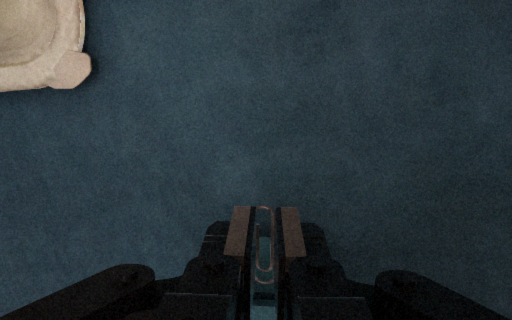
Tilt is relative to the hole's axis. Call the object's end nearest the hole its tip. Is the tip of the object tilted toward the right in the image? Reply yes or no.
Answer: no

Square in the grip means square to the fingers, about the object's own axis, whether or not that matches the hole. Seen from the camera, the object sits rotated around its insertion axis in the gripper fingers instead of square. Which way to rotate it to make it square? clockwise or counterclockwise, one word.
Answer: counterclockwise

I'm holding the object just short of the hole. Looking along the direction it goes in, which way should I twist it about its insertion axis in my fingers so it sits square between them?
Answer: Counterclockwise

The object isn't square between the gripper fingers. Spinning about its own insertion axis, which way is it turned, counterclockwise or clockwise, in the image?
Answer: clockwise

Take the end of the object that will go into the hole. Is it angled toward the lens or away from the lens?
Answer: Away from the lens

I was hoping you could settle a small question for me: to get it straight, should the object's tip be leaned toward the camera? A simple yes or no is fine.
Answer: Yes

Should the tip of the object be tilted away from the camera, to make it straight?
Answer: No
